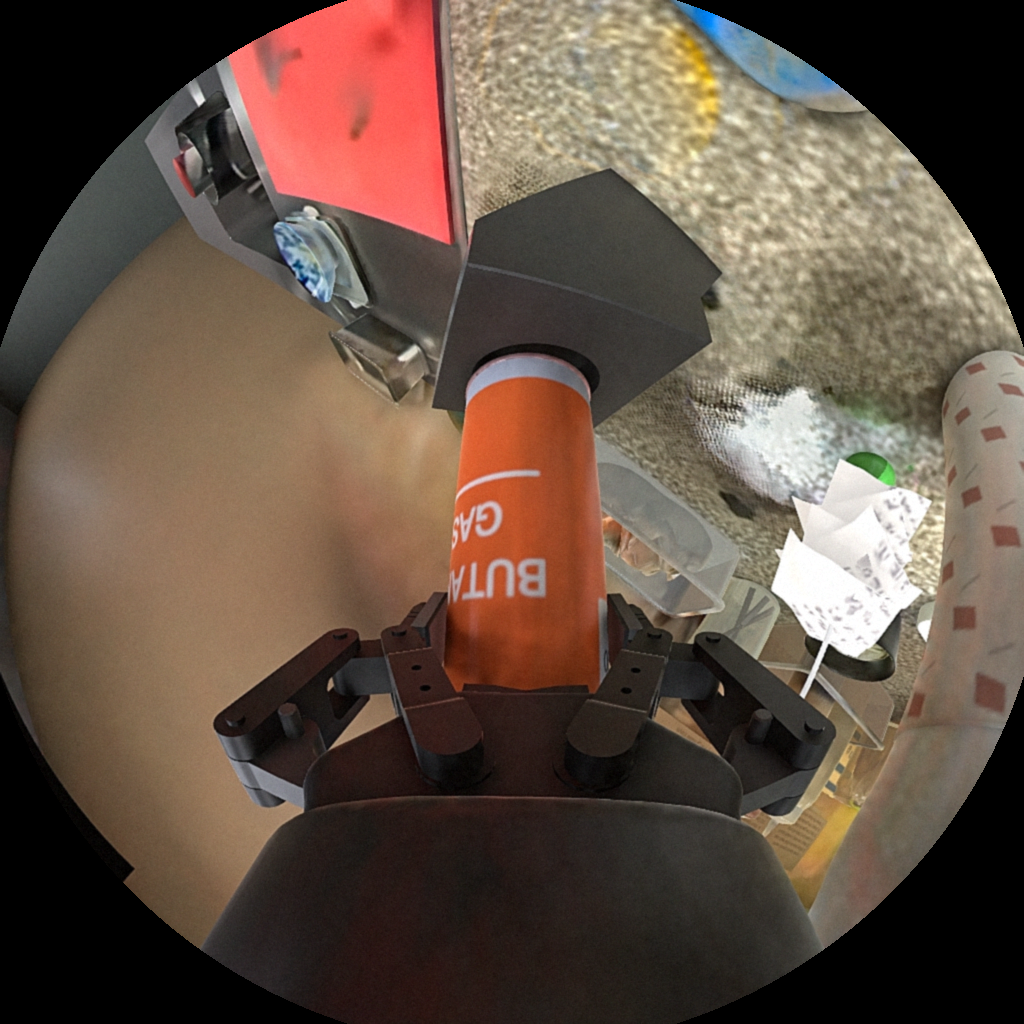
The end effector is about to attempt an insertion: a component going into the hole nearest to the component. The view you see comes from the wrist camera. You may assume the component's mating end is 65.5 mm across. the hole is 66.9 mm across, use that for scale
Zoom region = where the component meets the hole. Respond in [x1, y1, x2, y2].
[280, 280, 890, 890]
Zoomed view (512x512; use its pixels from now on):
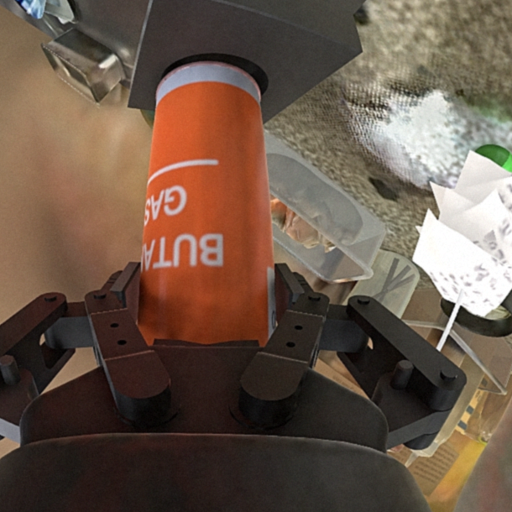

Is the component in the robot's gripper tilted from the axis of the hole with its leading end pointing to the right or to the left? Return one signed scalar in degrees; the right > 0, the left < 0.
-2

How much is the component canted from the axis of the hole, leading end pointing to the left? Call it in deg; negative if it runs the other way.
2

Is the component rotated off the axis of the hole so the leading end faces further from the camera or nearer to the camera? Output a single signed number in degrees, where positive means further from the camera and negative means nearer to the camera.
14

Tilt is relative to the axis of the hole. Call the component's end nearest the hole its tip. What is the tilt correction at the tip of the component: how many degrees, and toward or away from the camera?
14° toward the camera

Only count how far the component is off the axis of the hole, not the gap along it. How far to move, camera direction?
5.1 mm toward the camera.

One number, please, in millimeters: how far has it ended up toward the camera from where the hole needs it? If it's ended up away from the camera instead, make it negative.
-5.1 mm

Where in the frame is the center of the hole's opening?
(214, 84)

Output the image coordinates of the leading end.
(208, 98)

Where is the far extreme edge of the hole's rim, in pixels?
(213, 107)

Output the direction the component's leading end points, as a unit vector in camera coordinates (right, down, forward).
[0.02, -0.91, 0.41]

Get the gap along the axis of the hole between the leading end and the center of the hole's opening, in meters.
0.0076 m

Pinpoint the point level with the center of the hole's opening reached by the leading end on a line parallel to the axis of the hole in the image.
(208, 88)

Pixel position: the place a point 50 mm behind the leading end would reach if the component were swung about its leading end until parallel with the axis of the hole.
(205, 175)

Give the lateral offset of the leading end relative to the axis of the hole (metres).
0.0064 m
